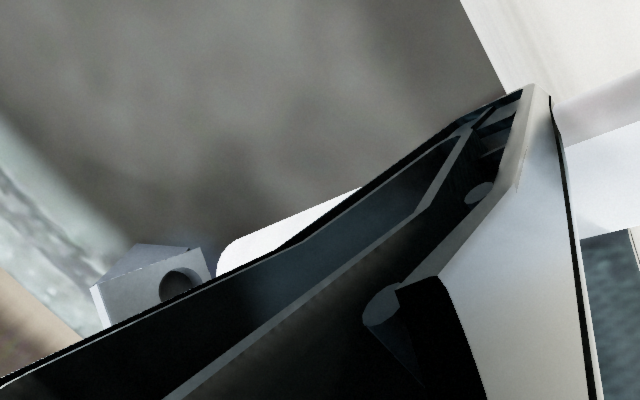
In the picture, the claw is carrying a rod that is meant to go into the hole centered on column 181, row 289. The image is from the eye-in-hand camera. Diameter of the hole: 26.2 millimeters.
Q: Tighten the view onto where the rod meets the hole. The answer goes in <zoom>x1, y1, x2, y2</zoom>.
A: <zoom>30, 70, 360, 400</zoom>
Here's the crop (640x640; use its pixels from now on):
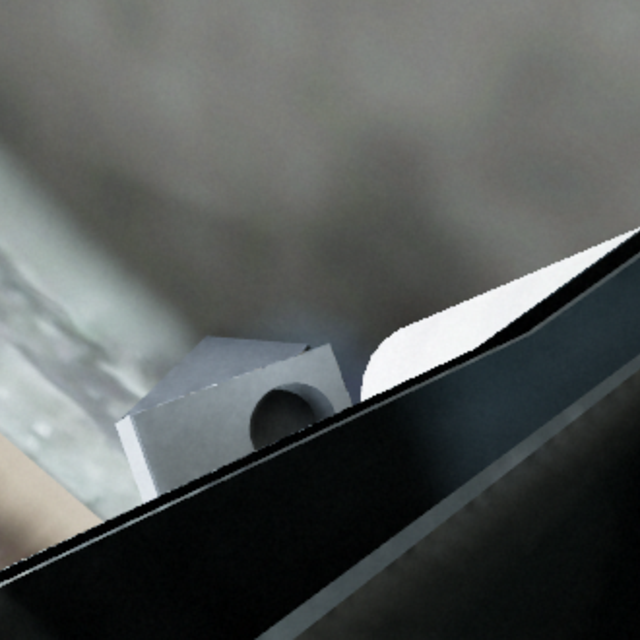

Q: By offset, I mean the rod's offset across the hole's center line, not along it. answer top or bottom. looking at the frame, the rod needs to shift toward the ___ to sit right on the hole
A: top

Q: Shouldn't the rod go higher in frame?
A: Yes

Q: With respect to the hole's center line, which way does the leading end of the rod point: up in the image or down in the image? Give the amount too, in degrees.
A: 3° down
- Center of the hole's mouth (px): (294, 426)
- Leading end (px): (433, 399)
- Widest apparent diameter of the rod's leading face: 156 px
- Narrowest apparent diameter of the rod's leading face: 140 px
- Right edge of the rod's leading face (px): (500, 403)
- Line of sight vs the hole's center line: 15°
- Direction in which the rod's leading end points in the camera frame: [-0.55, 0.28, 0.79]

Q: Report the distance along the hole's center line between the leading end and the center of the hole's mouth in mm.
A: Unclear from nearly end-on: about 135 to 164 mm. A side view would settle it.
